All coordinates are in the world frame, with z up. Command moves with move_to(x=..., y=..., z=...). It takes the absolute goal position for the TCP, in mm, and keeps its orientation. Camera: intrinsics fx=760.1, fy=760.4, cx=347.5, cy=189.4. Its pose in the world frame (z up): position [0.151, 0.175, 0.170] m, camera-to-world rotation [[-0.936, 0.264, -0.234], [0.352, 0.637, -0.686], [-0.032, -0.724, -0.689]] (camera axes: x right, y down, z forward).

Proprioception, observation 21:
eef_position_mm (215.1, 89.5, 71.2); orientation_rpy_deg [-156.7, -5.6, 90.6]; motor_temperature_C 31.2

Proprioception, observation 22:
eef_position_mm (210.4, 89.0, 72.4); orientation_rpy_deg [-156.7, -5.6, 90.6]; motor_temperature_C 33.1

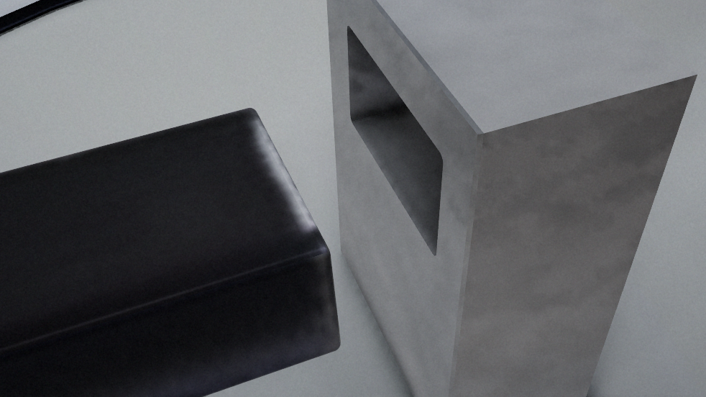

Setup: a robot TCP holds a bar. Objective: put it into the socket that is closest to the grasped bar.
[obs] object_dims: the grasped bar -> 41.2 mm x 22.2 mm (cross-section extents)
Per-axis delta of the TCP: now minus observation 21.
(-4.7, -0.5, 1.2)
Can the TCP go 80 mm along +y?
move_to(x=210.4, y=169.0, z=72.4)
